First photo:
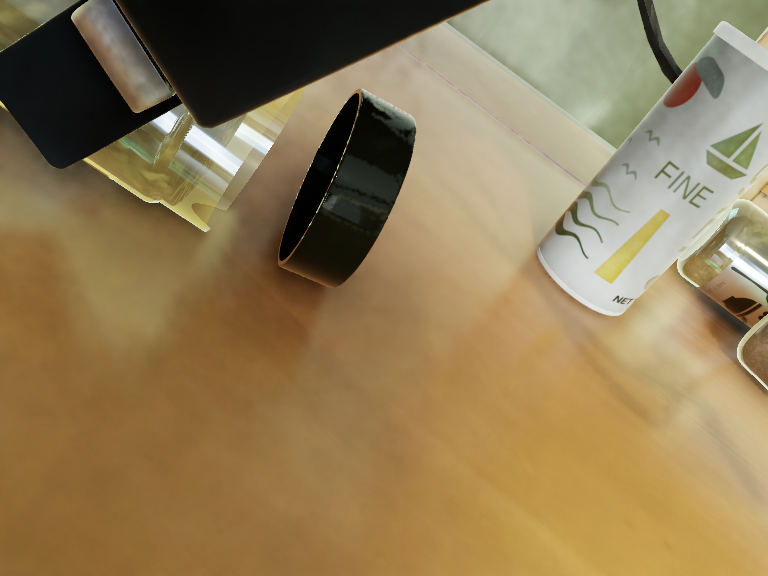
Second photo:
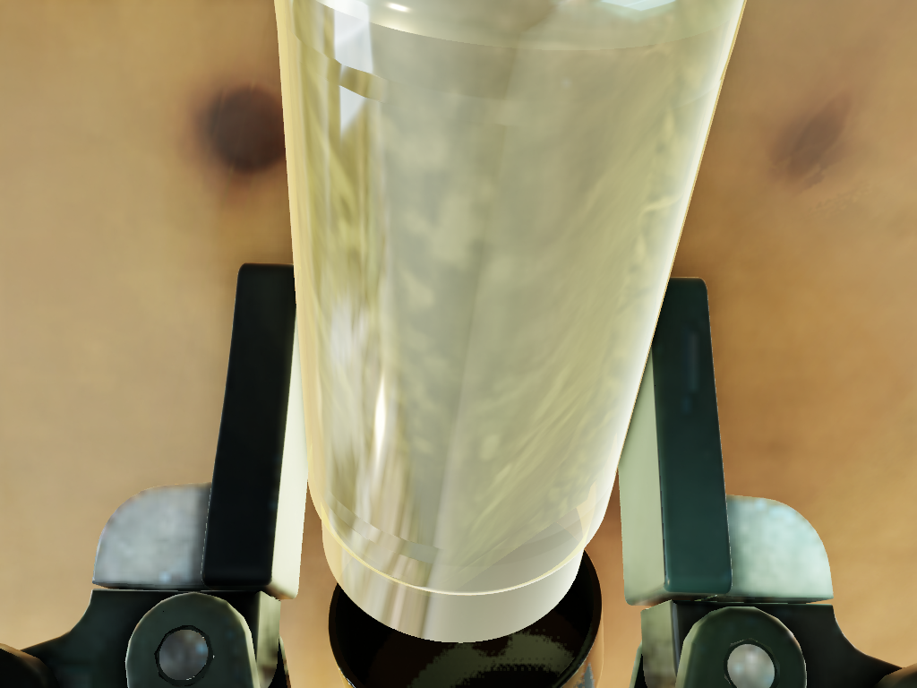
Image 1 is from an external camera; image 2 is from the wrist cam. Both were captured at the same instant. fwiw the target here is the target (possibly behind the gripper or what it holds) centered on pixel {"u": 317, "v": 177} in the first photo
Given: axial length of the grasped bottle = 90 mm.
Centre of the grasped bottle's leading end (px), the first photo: (255,158)
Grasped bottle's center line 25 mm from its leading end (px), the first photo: (158,90)
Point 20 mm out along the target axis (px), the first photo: (234,137)
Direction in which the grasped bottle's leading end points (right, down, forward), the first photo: [0.81, 0.55, 0.18]
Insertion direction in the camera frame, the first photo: [0.88, 0.39, 0.29]
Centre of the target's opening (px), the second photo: (463,597)
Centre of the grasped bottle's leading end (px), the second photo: (453,524)
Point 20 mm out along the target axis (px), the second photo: (446,509)
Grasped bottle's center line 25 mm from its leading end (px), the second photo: (465,408)
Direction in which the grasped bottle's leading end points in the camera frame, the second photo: [-0.07, 0.76, 0.64]
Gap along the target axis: 14.0 mm
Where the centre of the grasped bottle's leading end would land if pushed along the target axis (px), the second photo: (464,584)
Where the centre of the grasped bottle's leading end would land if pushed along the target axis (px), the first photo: (312,185)
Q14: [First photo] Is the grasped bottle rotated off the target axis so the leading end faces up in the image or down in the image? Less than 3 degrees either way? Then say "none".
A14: Down
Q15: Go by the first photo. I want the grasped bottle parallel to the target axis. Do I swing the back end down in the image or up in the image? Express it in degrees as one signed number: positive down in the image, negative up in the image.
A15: 10
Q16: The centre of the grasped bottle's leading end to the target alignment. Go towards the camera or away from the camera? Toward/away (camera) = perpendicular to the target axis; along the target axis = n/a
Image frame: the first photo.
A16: Towards
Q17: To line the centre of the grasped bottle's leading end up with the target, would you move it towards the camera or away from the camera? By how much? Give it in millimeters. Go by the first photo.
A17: 1.4 mm towards
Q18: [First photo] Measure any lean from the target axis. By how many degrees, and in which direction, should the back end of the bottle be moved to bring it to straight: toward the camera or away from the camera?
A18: 7°, toward the camera
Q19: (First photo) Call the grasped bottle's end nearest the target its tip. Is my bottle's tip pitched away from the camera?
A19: No.
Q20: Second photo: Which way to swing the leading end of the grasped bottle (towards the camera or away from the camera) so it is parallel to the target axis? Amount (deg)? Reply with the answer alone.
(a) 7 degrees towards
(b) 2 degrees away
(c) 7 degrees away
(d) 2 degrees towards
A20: a
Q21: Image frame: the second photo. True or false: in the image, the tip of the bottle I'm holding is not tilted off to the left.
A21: False
